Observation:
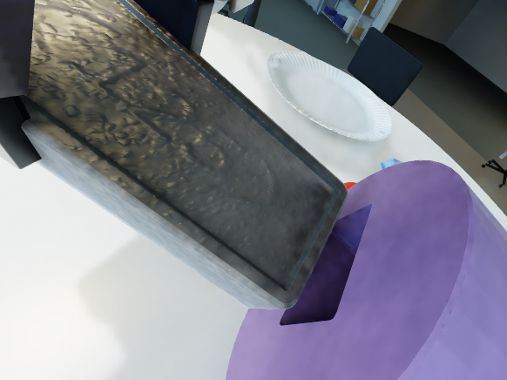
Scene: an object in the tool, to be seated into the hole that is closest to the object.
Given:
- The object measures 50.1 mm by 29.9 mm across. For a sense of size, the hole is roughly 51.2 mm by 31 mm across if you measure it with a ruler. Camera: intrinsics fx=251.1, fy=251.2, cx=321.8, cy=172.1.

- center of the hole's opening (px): (329, 258)
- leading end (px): (306, 248)
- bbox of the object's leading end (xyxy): [258, 192, 351, 311]
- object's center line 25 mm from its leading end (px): (255, 207)
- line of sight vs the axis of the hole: 65°
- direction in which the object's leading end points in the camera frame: [0.74, 0.65, 0.19]

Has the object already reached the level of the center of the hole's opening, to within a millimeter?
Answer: no
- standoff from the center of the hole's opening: 10.6 mm
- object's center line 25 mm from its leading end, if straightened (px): (258, 203)
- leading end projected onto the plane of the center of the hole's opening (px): (326, 266)

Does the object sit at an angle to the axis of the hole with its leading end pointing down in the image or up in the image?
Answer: up

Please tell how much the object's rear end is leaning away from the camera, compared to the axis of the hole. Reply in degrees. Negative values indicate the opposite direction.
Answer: 0

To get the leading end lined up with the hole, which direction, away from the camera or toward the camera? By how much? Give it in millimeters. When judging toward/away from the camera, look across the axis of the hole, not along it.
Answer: 2.0 mm away

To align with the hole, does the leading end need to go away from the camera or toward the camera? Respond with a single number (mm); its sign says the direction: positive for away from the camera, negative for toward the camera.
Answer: 2.0

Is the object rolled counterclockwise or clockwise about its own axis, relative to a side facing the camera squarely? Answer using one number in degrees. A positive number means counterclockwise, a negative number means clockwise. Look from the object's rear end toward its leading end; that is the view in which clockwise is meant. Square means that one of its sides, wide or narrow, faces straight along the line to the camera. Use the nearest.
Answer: 25

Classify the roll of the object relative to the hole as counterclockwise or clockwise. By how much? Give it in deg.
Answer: 8° clockwise

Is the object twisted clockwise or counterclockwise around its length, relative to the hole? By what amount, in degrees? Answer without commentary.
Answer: 8° clockwise
